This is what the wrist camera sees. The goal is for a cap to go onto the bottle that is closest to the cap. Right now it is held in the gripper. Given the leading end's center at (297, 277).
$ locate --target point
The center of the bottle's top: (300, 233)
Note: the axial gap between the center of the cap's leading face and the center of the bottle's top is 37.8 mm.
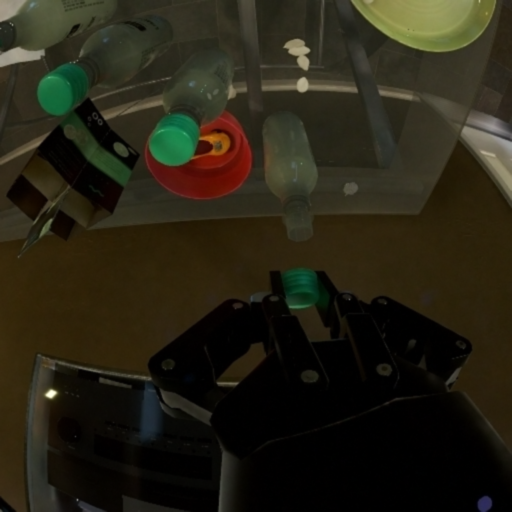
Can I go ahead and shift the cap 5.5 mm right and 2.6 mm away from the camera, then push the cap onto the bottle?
Yes. It's already straight, so go ahead.
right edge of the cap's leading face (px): (317, 275)
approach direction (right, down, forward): [-0.01, -0.84, 0.54]
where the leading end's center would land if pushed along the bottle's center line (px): (292, 232)
